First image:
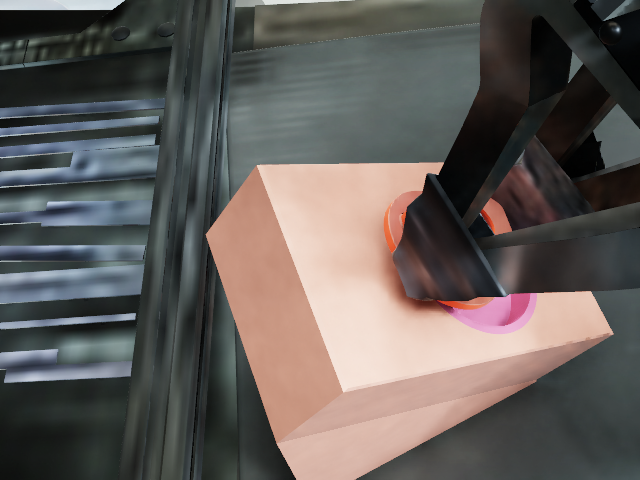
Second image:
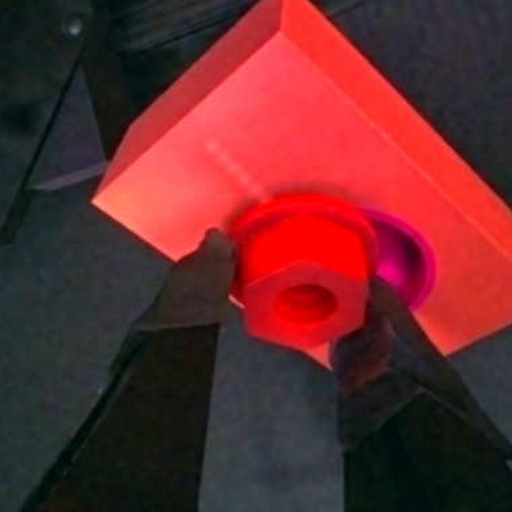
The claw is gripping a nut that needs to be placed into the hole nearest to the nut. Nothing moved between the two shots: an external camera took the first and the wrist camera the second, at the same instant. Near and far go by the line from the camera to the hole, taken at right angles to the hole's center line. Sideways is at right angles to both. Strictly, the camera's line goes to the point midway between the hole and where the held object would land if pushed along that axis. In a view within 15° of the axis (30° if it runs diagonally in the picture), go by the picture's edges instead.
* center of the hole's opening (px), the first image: (473, 261)
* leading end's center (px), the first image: (440, 251)
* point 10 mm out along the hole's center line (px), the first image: (497, 241)
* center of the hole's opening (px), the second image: (344, 276)
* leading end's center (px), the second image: (298, 256)
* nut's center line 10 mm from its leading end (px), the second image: (303, 292)
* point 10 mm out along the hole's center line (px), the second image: (347, 310)
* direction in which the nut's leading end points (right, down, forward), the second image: [-0.05, -0.52, 0.85]
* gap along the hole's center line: 6.1 mm
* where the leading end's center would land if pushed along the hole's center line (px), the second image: (298, 236)
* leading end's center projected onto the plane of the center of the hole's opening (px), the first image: (426, 263)

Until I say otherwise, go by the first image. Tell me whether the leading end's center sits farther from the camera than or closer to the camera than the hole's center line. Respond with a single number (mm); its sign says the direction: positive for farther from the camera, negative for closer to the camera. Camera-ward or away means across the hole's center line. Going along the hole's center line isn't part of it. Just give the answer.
-14.9

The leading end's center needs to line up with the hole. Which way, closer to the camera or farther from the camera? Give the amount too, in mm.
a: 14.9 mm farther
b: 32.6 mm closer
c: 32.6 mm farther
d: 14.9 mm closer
a

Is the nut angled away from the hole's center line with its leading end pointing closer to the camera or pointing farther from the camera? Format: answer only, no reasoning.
closer

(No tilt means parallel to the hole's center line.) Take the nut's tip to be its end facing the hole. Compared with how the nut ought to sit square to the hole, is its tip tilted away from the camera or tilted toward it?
Toward it

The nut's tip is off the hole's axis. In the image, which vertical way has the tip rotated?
Down

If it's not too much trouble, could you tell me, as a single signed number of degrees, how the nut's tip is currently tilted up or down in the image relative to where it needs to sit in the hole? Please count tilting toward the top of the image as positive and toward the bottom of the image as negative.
-3°
